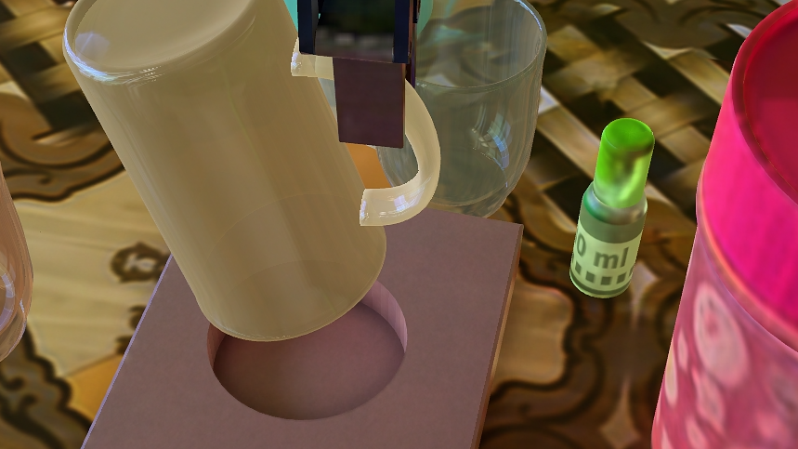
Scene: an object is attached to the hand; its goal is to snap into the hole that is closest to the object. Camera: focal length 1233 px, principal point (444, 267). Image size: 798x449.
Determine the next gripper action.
Swing the object's rear end 14.8° right and 3.7° closer to the camera, pivoting on its lower end. Shift the object 4.1 mm right and 14.7 mm closer to the camera. Then slide it straight in.

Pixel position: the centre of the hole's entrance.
(307, 335)

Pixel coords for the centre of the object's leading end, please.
(290, 262)

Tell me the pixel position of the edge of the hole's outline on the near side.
(315, 419)

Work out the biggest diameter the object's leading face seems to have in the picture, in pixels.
200 px

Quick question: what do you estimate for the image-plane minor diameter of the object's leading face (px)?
138 px

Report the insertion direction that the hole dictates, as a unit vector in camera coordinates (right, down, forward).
[-0.04, 0.64, 0.76]

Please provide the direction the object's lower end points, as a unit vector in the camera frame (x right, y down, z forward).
[0.23, 0.65, 0.73]

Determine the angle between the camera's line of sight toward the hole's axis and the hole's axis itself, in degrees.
37.1°

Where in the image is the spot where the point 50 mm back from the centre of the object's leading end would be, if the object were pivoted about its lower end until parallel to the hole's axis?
(282, 174)

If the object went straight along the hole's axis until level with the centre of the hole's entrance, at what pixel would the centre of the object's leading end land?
(295, 308)

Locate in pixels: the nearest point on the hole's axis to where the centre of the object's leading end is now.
(303, 290)
